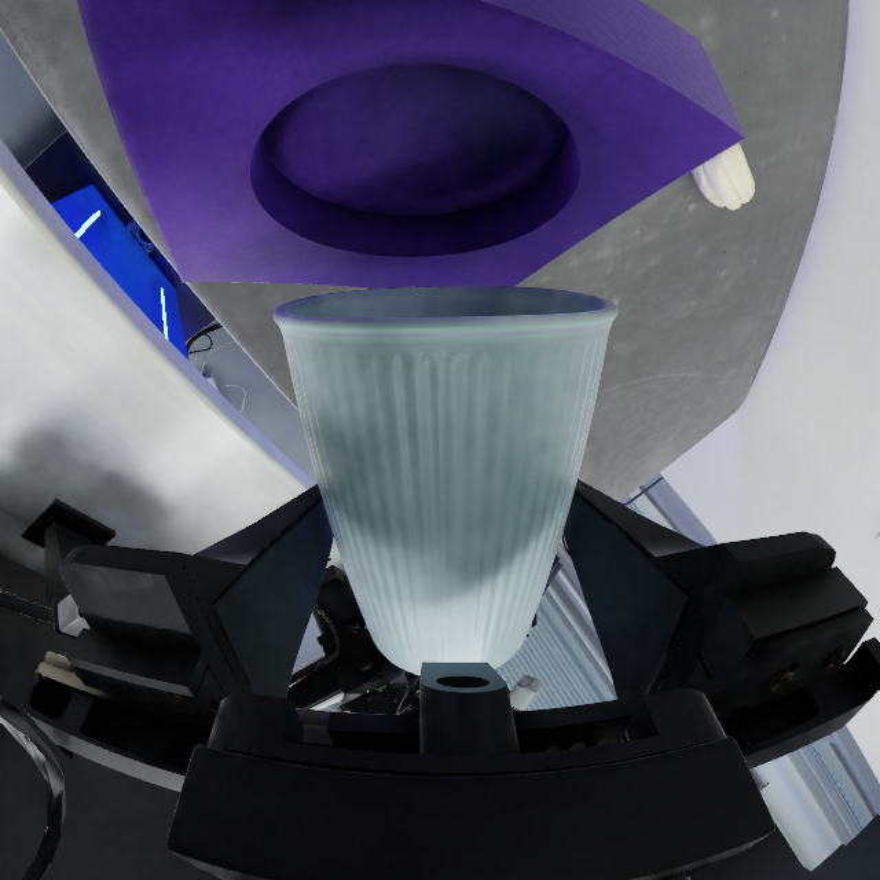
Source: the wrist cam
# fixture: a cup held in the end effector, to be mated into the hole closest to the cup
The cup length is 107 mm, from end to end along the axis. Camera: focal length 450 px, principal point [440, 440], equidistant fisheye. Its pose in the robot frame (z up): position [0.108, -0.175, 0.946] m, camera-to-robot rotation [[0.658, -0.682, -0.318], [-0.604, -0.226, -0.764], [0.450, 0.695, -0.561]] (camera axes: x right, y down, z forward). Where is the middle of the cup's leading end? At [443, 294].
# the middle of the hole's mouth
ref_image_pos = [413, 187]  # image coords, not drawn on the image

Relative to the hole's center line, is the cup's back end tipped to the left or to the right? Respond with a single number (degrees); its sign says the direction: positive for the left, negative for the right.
-1
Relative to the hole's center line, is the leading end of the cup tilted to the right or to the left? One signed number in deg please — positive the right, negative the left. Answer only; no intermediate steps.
-1
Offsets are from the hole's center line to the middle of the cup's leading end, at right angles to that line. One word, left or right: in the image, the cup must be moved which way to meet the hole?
left
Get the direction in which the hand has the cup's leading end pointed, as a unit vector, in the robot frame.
[0.74, 0.52, -0.43]
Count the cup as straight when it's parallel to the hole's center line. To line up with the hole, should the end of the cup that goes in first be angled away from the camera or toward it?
away
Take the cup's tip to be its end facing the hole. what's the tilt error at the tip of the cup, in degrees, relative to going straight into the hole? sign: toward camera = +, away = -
+26°
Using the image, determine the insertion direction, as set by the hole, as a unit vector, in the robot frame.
[0.65, 0.20, -0.73]
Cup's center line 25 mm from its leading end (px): [444, 391]
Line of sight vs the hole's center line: 55 degrees
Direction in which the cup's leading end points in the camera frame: [-0.02, -0.92, -0.39]
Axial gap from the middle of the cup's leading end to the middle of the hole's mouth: 33.1 mm
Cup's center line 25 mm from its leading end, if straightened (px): [445, 394]
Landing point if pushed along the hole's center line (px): [440, 184]
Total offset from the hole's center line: 7.4 mm
